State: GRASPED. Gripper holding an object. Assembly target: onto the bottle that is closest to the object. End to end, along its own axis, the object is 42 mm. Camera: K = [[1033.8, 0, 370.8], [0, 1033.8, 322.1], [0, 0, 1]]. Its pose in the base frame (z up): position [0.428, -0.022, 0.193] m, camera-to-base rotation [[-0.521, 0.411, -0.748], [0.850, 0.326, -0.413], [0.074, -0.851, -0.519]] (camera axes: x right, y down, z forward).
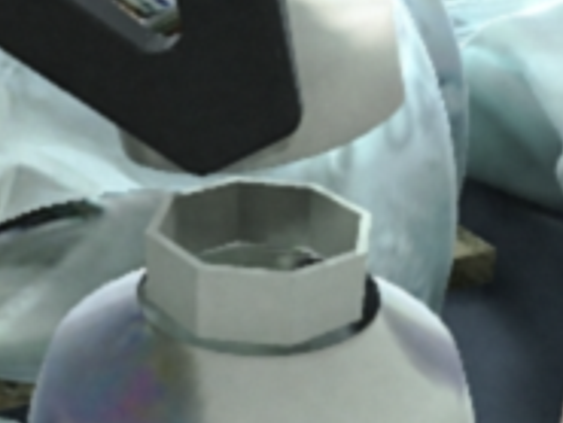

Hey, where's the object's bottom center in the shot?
[265, 120]
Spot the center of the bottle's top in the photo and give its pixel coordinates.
[262, 222]
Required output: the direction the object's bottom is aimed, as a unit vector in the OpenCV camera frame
[0.16, 0.85, 0.50]
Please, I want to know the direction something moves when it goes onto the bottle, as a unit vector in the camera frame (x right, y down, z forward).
[-0.07, 0.85, 0.52]
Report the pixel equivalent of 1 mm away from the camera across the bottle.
3.2
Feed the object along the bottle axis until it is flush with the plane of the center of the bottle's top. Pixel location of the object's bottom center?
[263, 220]
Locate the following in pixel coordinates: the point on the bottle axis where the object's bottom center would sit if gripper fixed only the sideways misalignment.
[264, 122]
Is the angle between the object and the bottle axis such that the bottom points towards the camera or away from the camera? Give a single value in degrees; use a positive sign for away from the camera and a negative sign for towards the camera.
-2
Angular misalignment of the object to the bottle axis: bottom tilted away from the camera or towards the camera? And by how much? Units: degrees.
towards, 2°
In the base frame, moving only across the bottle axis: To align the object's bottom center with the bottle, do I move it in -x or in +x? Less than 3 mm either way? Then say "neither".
neither
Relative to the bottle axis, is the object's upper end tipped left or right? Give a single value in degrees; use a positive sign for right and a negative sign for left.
-13
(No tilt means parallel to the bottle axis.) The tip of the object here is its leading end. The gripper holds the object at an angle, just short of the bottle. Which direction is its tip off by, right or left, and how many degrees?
Right, 13 degrees
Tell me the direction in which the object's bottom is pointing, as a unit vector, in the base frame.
[-0.10, 0.21, -0.97]
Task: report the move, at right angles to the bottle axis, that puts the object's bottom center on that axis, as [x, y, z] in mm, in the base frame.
[0.5, 0.2, 0.0]
